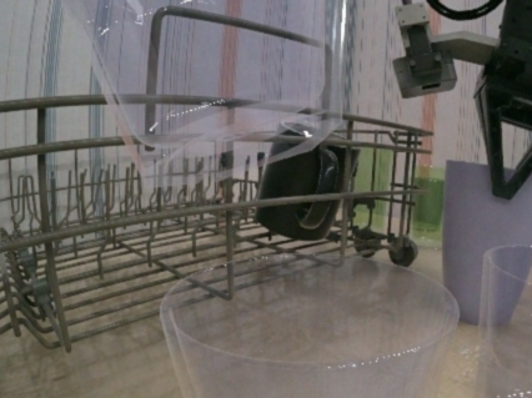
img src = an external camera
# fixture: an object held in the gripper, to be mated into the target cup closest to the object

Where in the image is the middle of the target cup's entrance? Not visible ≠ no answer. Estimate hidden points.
(309, 290)
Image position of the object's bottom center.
(238, 143)
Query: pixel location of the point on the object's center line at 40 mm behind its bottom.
(209, 18)
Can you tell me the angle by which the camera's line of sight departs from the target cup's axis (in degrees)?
70°
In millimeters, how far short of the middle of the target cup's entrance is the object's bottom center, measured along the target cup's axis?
40 mm
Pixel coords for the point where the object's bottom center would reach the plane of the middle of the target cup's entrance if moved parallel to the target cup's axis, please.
(240, 269)
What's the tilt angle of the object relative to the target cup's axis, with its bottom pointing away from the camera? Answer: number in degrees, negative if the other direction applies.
16
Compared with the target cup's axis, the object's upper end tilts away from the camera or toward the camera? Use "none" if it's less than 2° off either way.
Toward
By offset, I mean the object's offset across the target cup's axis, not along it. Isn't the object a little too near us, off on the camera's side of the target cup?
No
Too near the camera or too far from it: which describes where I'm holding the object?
Too far from it.
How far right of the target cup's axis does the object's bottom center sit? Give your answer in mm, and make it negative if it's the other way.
-21
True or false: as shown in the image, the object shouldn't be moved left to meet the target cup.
True
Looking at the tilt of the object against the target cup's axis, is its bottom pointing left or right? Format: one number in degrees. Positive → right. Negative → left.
13
